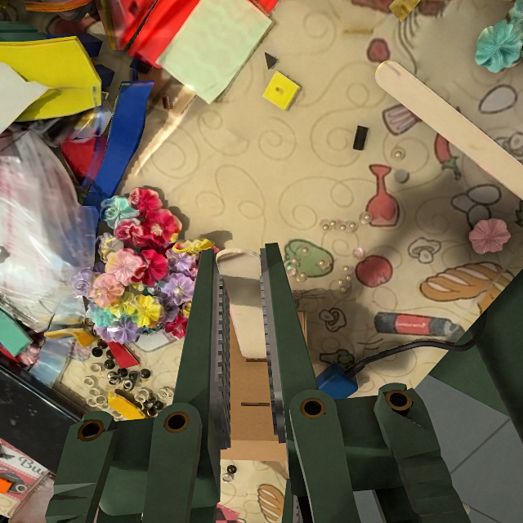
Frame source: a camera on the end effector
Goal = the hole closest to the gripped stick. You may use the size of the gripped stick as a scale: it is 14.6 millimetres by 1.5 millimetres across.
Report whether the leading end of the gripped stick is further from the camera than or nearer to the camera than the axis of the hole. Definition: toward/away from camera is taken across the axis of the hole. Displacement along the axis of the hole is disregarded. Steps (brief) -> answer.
Leading end at [255, 357], hole at [259, 360]
Gap along the axis ≈ 0.2 mm
Pushed straight in, it lands at [255, 357]
Its miss has a component of 3.7 px further from the camera
Scale that way ≈ 1.53 px/mm
Offset = 3.7 / 1.53 = 2.4 mm
Final answer: further

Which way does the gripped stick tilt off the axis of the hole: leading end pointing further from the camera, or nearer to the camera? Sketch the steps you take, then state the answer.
If it were straight, the gripped stick would be seen about 33° from end-on
It's seen about 14° from end-on
Its tail end leans 33 - 14 = 19° nearer to the camera, so its leading end points further from the camera
Final answer: further

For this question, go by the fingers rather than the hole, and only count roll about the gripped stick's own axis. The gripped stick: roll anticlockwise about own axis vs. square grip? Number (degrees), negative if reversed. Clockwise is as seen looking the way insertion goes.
-6
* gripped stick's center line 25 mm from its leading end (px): [253, 345]
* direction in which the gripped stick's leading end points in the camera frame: [0.03, 0.42, 0.91]
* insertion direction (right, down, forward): [0.10, 0.68, 0.72]
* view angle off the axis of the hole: 33°
